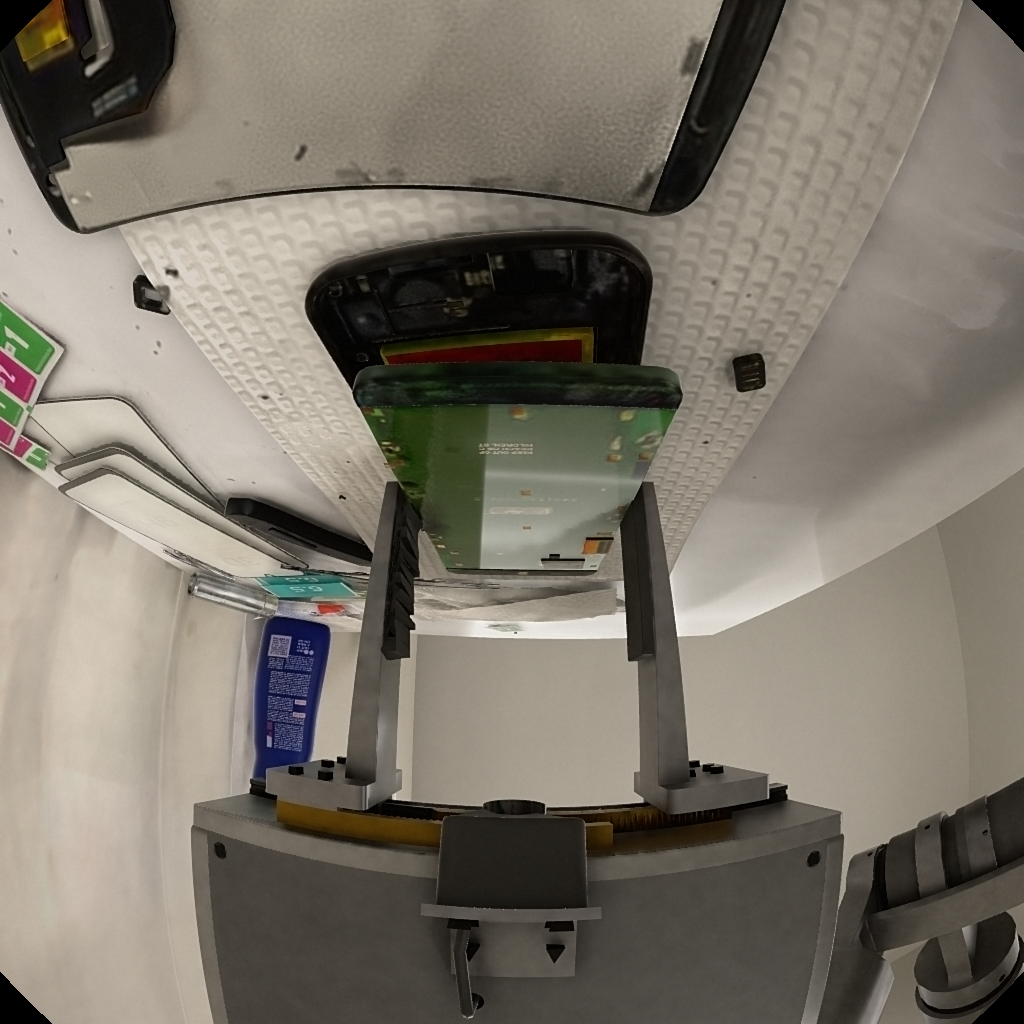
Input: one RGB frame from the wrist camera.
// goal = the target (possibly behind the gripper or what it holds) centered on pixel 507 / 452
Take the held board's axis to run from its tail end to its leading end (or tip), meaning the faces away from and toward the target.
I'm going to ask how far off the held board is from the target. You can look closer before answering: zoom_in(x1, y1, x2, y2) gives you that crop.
zoom_in(210, 70, 780, 640)
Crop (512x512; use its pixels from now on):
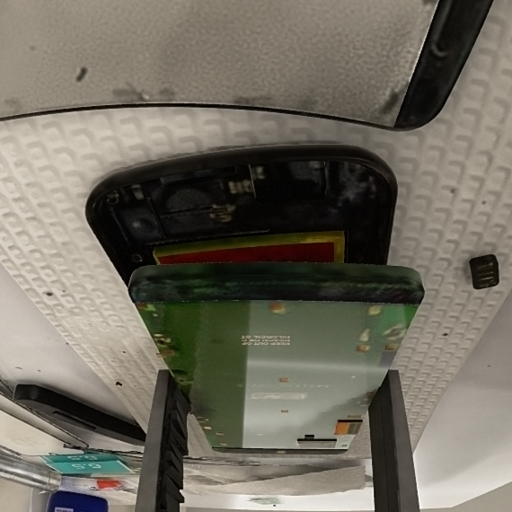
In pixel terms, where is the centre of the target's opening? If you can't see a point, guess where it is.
(267, 343)
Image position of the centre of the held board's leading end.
(278, 392)
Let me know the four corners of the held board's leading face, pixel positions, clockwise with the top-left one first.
(124, 266), (428, 267), (345, 446), (214, 445)
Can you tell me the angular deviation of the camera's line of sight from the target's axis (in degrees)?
59.1 deg
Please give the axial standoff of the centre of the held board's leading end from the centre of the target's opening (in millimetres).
12 mm
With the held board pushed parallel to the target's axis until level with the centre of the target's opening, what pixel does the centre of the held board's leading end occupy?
(278, 360)
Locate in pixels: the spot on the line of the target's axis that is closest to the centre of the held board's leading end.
(266, 376)
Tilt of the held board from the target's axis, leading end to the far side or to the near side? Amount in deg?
near side, 1.1 deg
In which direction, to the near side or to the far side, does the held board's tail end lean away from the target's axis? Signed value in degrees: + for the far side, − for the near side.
1.1
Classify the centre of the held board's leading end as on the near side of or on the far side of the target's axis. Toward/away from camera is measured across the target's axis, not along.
far side
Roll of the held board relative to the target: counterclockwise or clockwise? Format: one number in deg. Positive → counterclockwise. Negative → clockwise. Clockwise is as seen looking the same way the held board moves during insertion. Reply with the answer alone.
-5.3
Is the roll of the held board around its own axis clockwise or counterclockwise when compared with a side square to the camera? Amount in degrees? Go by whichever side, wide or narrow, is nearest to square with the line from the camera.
counterclockwise, 1.0 deg
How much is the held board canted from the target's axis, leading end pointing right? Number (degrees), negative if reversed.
0.7
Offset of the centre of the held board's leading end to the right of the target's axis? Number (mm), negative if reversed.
4
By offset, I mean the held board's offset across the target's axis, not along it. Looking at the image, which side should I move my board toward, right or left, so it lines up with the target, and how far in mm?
Left, 4 mm
